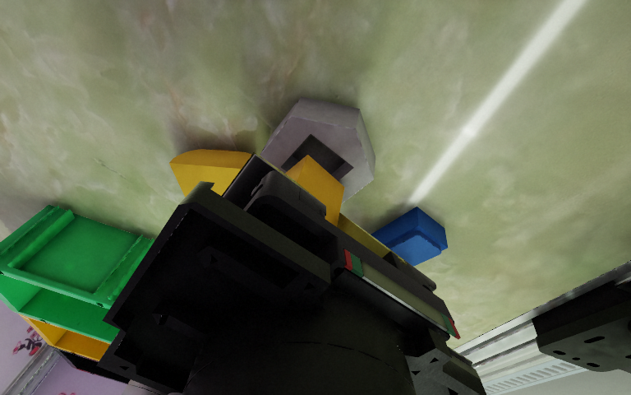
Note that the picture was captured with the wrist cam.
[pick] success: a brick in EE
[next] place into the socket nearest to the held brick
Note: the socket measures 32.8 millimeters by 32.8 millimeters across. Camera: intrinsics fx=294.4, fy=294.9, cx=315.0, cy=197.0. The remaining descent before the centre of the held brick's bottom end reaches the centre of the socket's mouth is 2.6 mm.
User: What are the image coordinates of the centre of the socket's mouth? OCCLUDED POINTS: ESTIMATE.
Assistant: (316, 167)
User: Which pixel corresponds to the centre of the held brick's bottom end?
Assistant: (310, 183)
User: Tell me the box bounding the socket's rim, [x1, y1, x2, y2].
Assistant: [280, 133, 354, 195]
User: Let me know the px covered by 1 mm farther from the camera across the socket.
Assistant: 1.3
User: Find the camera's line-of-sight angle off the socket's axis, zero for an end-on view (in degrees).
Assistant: 38
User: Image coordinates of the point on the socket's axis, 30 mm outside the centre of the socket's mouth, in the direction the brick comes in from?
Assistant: (305, 200)
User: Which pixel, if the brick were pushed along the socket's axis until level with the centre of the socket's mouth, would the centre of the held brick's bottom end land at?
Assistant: (310, 181)
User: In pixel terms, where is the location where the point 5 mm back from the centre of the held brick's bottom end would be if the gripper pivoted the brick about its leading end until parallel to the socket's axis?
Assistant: (308, 188)
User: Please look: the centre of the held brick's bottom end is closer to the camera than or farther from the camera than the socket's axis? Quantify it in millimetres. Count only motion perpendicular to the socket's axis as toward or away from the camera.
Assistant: 12.1 mm farther
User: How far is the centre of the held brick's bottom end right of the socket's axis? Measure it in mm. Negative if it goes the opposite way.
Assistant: -0.5
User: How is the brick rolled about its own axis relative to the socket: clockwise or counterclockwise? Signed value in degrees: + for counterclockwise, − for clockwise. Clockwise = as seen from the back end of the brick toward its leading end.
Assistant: -5
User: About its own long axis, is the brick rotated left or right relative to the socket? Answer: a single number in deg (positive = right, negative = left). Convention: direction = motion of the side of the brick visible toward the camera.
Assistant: +5
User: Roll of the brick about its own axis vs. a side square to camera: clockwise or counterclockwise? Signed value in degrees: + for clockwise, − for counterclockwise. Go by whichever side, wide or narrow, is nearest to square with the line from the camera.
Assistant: +27
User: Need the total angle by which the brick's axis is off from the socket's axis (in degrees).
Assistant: 1
